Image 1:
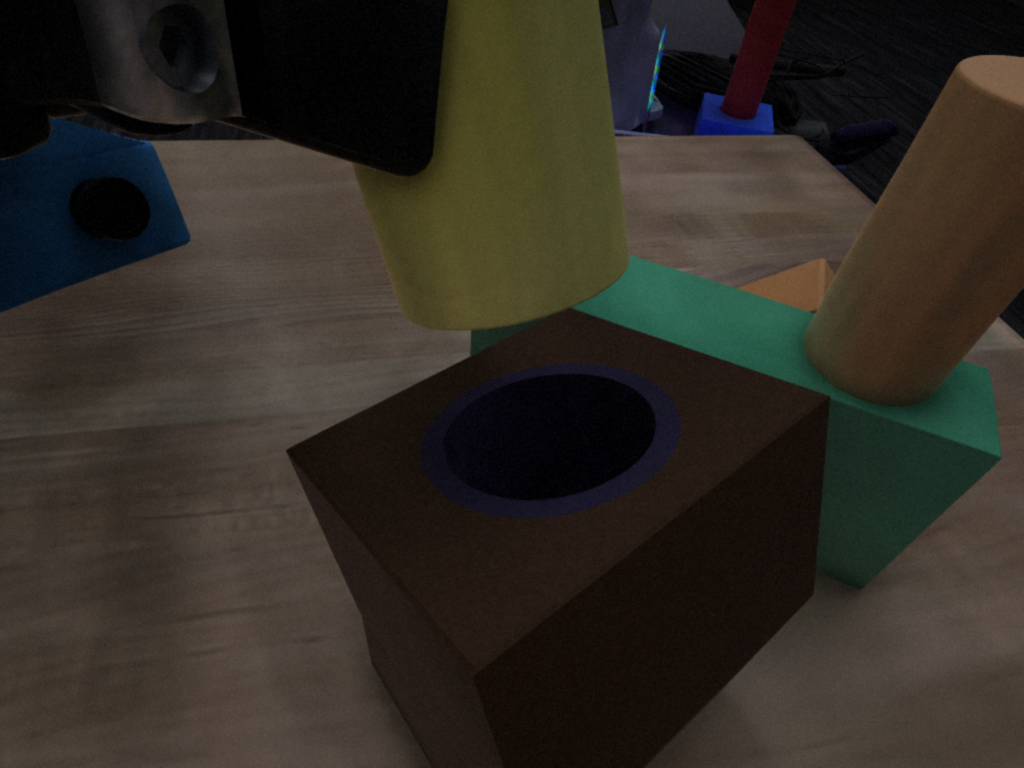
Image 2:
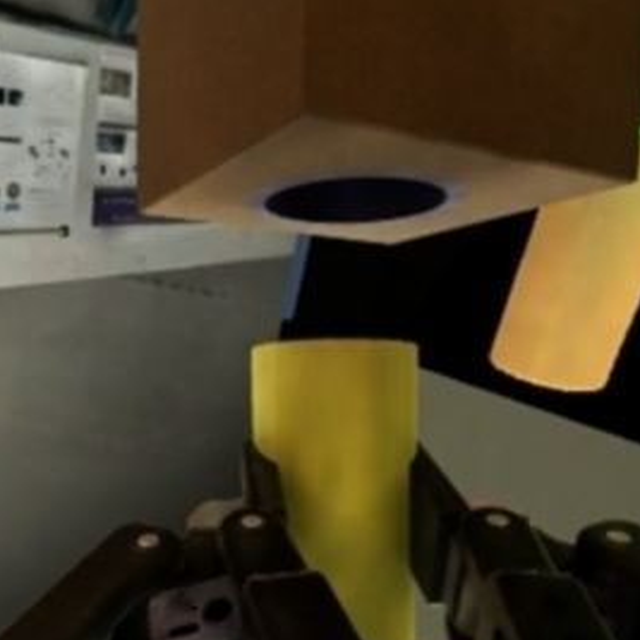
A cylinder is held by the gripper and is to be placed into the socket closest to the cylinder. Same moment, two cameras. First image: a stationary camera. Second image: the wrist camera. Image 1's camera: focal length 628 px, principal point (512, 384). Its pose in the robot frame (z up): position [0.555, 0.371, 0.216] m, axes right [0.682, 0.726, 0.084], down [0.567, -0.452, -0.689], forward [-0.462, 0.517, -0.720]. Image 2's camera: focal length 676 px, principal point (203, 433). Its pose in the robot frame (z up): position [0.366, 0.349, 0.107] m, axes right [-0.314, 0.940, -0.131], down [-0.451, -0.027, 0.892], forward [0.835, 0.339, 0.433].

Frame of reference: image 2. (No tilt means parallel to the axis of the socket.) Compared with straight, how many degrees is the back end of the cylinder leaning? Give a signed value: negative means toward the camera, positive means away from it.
-3°
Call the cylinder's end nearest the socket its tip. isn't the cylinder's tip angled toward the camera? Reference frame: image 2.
no
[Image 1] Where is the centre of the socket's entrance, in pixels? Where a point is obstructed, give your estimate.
(546, 428)
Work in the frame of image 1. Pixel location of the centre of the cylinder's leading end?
(511, 279)
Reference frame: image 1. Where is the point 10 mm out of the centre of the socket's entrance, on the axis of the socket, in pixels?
(538, 384)
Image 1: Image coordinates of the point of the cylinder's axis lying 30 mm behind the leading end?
(464, 81)
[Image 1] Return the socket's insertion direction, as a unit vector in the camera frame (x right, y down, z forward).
[0.18, 0.85, 0.50]
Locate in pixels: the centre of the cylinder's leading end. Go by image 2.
(332, 347)
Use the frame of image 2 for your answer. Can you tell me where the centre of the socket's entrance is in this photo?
(353, 203)
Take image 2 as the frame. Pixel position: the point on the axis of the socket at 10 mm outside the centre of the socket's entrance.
(352, 247)
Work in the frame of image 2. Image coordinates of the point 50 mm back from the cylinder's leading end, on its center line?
(330, 558)
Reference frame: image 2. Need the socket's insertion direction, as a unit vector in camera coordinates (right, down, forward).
[0.01, -1.00, -0.09]
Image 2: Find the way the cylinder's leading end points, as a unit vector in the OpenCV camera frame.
[0.00, -1.00, -0.04]
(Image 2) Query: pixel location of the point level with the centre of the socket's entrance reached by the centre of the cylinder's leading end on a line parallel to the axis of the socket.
(336, 204)
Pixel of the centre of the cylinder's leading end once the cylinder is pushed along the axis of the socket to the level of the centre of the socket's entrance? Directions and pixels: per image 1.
(543, 439)
